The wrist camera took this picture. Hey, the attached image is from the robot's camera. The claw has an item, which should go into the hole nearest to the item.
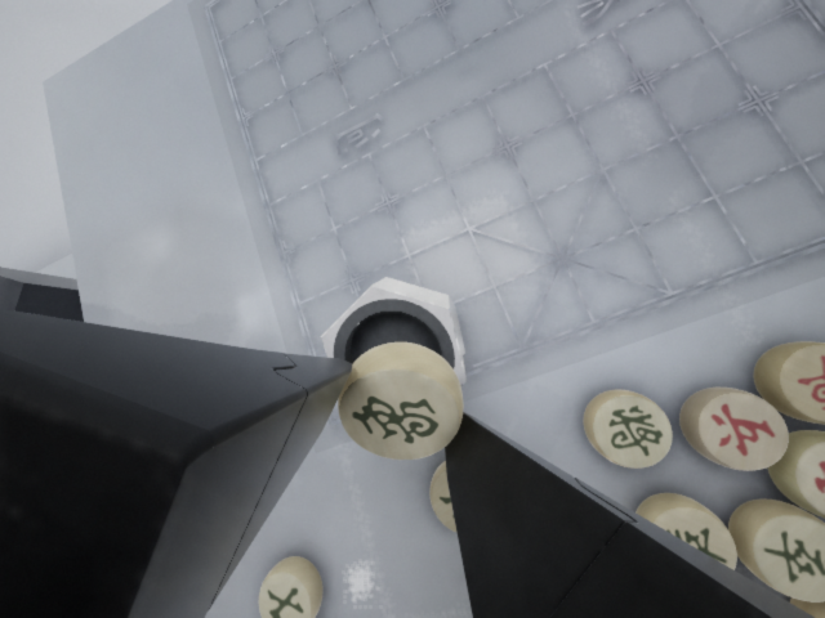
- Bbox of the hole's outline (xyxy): [344, 311, 442, 404]
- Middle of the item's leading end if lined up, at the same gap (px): [382, 382]
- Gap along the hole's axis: 0.020 m
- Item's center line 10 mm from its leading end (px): [399, 410]
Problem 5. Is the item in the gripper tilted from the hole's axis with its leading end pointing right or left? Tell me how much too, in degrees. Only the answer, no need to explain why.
Left, 6°
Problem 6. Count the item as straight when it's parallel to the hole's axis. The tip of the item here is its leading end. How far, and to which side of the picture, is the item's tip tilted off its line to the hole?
6° to the left
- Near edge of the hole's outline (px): [408, 314]
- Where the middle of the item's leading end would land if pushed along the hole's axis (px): [410, 363]
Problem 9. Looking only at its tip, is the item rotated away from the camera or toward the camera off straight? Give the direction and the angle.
Toward the camera, 11°
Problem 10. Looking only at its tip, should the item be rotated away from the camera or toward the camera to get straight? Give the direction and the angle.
Away from the camera, 11°
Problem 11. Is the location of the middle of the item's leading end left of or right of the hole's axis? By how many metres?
Right, 0.007 m
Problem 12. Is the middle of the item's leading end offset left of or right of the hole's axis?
Right
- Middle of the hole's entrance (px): [392, 359]
